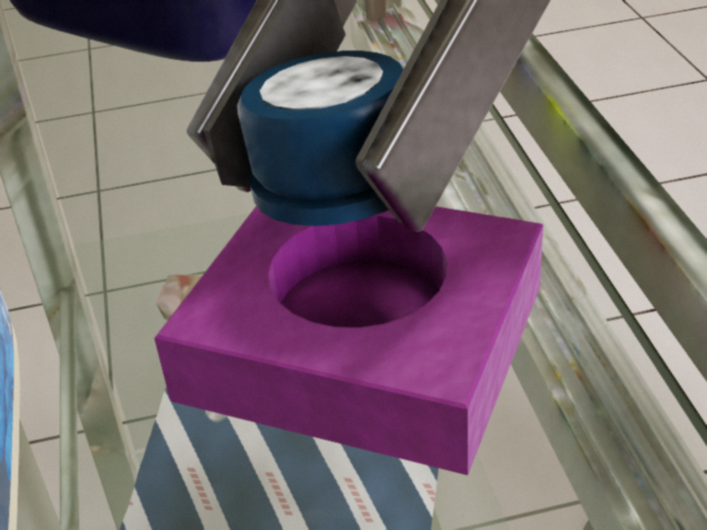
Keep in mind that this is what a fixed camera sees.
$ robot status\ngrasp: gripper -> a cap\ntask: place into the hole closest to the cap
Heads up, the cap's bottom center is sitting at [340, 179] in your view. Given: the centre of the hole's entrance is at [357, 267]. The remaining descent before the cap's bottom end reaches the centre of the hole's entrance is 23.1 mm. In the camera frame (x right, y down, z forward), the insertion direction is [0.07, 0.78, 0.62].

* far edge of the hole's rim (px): [352, 215]
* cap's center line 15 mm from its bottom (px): [328, 122]
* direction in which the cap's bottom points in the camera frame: [0.16, 0.83, 0.53]
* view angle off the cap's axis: 63 degrees
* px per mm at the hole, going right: 4.1
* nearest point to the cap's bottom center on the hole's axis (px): [350, 190]
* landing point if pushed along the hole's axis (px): [347, 256]

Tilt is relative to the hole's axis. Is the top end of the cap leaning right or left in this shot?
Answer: Left.

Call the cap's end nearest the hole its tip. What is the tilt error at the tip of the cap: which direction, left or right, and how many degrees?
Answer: Right, 5°

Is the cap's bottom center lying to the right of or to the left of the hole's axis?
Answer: left

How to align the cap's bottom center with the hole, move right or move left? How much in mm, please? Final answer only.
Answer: 2.3 mm right

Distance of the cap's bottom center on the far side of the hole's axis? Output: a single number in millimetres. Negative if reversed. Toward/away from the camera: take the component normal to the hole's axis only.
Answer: 4.9

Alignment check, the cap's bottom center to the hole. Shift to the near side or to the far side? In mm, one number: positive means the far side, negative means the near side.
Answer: -4.9

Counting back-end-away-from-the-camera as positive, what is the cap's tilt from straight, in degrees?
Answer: 6 degrees

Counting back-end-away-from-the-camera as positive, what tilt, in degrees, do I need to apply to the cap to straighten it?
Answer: -6 degrees
